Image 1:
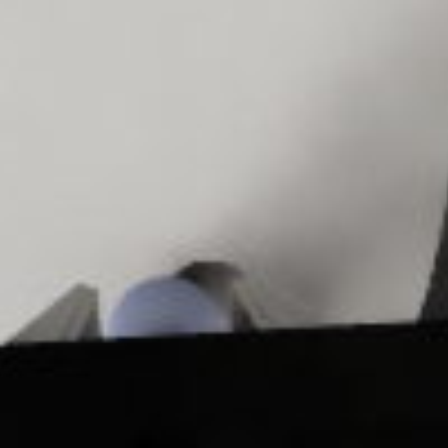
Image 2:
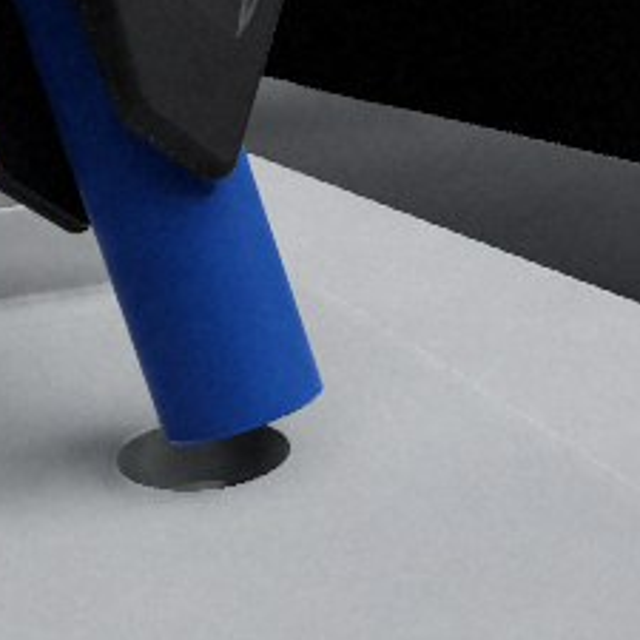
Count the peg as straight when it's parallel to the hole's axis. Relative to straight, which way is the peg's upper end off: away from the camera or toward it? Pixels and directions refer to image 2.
Its upper end is off away from the camera.
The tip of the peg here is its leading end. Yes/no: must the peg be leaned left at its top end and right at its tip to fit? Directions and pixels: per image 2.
no
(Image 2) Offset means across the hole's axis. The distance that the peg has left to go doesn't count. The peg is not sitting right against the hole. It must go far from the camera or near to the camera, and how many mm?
Far from the camera, by 2.8 mm.
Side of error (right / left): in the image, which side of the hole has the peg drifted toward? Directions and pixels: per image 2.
Right
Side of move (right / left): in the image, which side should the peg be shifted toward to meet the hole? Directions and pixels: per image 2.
Left
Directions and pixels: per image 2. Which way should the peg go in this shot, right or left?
It should go left.
